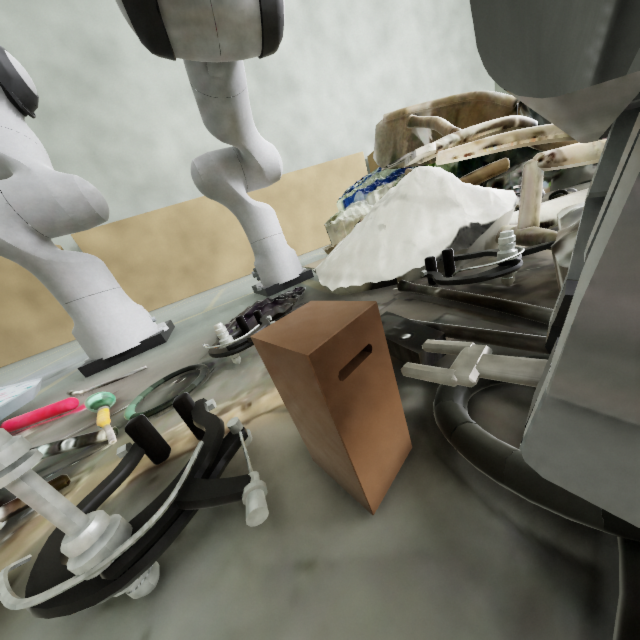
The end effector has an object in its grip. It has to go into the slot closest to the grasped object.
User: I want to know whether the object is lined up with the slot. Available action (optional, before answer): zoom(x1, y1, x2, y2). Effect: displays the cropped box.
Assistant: zoom(290, 200, 630, 540)
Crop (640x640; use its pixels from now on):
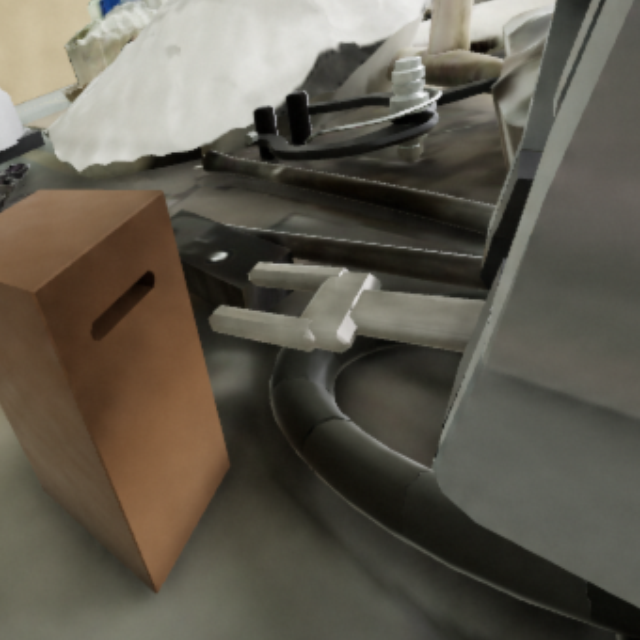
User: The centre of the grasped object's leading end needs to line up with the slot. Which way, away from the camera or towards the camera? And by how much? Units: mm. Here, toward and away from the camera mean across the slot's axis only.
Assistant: towards, 6.6 mm
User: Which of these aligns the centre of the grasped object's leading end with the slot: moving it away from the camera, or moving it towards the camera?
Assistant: towards
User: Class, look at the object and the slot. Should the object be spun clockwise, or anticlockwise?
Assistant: anticlockwise
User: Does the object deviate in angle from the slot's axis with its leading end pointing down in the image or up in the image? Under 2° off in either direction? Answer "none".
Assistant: down
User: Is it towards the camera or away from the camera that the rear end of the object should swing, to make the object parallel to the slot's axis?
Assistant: away
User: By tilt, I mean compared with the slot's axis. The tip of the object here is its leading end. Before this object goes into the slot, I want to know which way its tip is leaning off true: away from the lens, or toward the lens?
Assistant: Away from the lens
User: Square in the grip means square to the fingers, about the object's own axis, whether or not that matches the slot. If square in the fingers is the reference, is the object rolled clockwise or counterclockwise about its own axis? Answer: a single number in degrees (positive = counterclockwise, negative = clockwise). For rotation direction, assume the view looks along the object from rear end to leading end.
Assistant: -1
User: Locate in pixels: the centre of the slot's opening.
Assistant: [125, 303]
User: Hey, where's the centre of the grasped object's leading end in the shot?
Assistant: [233, 294]
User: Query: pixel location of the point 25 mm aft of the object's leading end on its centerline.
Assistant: [418, 318]
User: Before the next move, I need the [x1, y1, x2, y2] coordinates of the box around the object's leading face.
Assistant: [204, 263, 257, 329]
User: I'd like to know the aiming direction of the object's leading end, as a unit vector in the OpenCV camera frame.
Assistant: [-0.61, 0.01, 0.79]
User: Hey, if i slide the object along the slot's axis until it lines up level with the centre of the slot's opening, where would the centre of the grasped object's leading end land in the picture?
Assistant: [150, 277]
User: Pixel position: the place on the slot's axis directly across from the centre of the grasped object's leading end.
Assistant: [208, 327]
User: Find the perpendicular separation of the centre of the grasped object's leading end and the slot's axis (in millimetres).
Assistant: 9.2 mm
